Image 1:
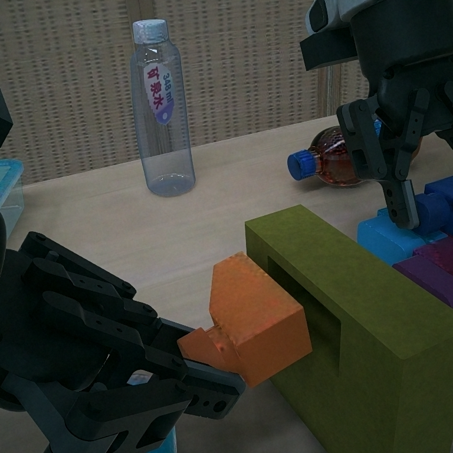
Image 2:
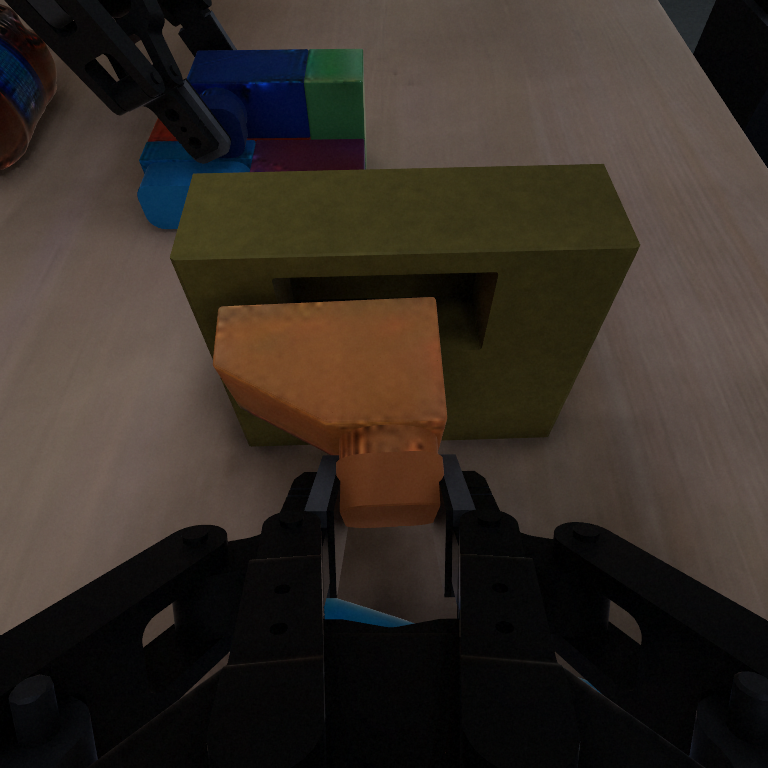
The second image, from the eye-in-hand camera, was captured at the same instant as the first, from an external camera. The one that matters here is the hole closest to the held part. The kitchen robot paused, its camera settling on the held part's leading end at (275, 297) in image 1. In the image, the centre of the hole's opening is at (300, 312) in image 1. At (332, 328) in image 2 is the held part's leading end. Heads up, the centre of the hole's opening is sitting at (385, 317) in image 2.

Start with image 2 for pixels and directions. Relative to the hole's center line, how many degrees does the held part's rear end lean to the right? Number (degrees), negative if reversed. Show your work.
Leading end at (332, 328)
30 mm back along its center line: (333, 421)
If it were straight, that would be at (329, 412)
The difference has a component of 2.3 px to the right
At about 3.62 px/mm, that's 2.3 / 3.62 = 0.6 mm
Its rear end leans asin(0.6 / 30) = 1° that way, so its leading end points to the left
So: 1
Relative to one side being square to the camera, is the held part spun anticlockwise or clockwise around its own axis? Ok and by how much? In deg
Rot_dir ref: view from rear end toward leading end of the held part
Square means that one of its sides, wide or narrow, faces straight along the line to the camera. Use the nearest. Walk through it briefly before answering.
Across its leading end, its midline runs from (231, 333) to (431, 324)
Square to the camera, that would run from (230, 329) to (430, 328)
So it's rolled about 5° anticlockwise
So: 5 degrees anticlockwise
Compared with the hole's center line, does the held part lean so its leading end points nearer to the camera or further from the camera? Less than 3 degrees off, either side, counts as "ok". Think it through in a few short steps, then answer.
If it were straight, the held part would be seen about 49° from end-on
It's seen about 59° from end-on
Its rear end leans 59 - 49 = 10° further from the camera, so its leading end points nearer to the camera
So: Nearer
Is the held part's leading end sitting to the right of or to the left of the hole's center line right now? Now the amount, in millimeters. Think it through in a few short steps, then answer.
Leading end at (332, 328), hole at (385, 317)
Gap along the axis ≈ 4.9 mm
Pushed straight in, it lands at (332, 316)
Its miss has a component of 53.2 px to the left
Scale that way ≈ 3.23 px/mm
Offset = 53.2 / 3.23 = 16.5 mm
So: 16.5 mm left
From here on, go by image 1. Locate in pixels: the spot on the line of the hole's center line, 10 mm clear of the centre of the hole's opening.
(284, 319)
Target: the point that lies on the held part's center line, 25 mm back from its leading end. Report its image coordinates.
(235, 320)
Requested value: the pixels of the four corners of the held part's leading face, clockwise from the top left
(241, 249), (304, 306), (313, 351), (253, 291)
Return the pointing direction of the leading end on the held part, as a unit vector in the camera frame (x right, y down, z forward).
[0.86, -0.44, 0.27]
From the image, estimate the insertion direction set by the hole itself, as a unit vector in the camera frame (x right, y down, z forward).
[0.89, -0.28, 0.36]
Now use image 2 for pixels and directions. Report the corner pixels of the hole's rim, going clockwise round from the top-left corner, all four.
(271, 278), (499, 272), (481, 349), (289, 355)
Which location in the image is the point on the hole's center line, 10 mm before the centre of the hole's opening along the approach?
(386, 341)
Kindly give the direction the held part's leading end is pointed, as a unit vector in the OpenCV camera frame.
[-0.05, -0.91, 0.42]
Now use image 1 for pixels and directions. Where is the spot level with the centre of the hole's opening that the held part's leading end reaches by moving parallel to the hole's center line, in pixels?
(283, 294)
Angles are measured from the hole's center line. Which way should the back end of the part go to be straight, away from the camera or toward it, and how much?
Toward the camera, 6 degrees.
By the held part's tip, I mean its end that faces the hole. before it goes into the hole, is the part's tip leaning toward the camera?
yes
